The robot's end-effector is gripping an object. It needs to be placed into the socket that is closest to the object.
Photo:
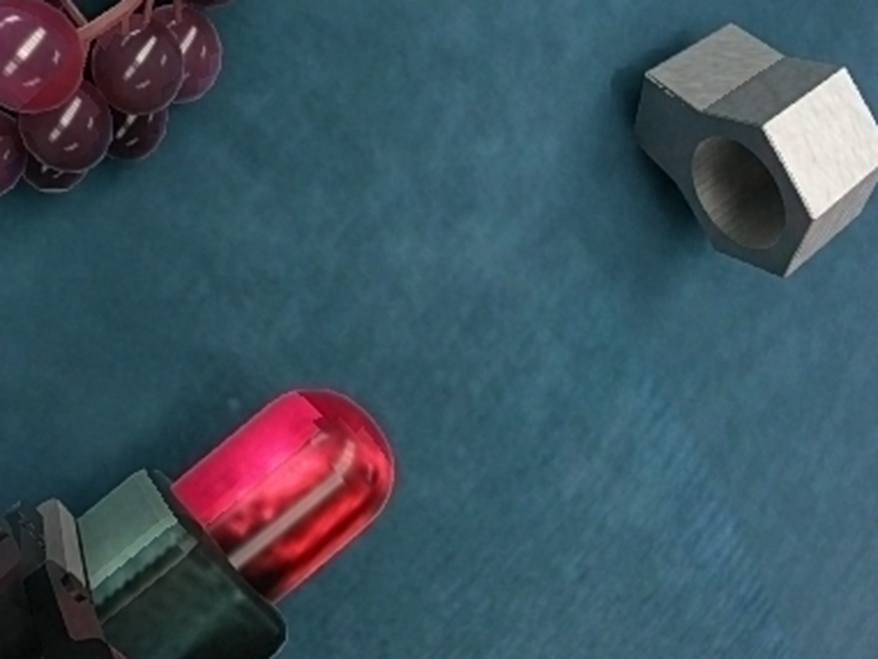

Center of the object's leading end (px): [369, 420]
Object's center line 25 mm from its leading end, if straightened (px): [262, 488]
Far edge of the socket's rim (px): [708, 214]
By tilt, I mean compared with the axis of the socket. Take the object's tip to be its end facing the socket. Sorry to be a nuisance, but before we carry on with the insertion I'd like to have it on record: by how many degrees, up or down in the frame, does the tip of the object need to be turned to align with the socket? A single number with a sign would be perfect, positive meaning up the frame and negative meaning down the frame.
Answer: -8°
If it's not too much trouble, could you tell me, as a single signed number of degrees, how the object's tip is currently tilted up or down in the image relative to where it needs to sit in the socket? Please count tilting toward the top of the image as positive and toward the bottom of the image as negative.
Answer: +8°
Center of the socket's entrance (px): [737, 193]
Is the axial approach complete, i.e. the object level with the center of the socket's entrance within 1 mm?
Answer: No
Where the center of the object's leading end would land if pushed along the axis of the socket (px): [742, 165]
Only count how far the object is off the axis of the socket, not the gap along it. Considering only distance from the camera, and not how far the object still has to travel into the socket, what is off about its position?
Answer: It is too close to the camera
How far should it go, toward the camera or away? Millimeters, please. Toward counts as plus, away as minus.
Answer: -8.2 mm
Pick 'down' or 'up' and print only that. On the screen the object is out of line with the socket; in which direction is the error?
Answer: up
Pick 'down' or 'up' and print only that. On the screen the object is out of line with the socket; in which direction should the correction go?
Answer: down
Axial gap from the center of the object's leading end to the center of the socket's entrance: 111.1 mm
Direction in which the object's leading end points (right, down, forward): [0.76, -0.63, 0.16]
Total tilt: 8°
